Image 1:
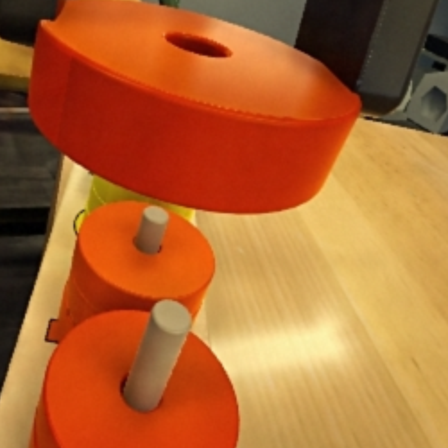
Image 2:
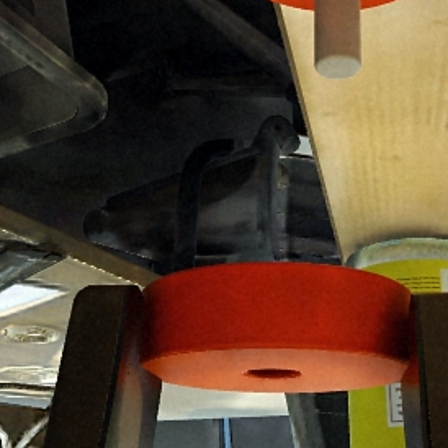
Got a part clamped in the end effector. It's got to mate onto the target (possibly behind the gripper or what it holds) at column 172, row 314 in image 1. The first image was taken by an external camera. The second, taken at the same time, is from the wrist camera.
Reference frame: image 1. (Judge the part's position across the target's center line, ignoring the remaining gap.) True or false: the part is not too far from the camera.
True

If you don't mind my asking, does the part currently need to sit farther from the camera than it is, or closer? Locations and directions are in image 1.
farther

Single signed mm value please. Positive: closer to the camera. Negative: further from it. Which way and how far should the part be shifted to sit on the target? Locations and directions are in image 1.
-3.5

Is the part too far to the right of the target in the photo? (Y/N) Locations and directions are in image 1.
N

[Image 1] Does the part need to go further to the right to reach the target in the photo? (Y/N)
Y

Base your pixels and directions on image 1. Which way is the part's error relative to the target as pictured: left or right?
Left
